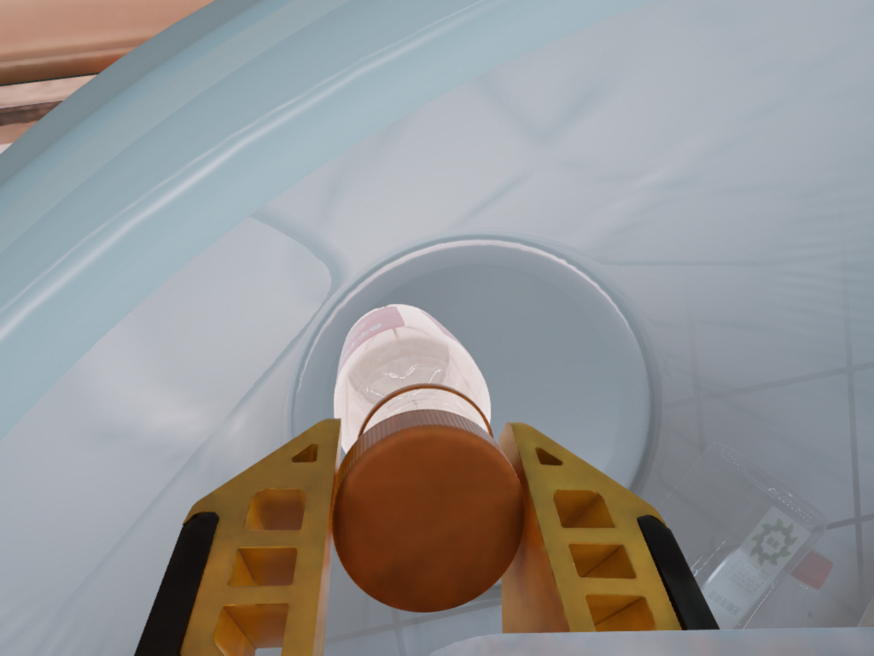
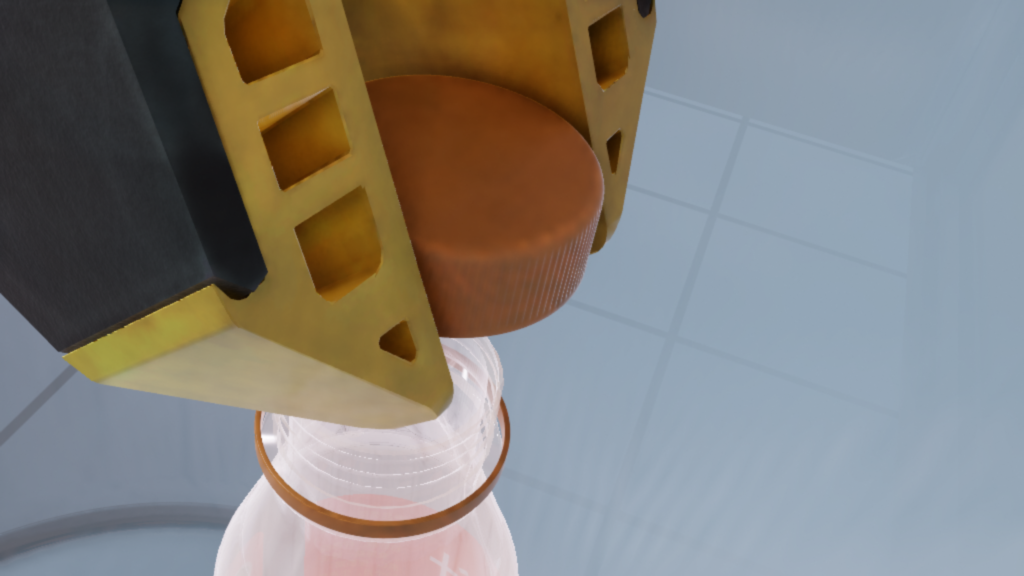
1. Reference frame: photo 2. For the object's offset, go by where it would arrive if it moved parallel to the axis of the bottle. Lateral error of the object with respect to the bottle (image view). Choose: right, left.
Right
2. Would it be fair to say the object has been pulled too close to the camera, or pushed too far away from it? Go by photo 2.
pushed
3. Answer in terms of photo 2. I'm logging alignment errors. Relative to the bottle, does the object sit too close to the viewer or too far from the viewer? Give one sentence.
It sits too far from the viewer.
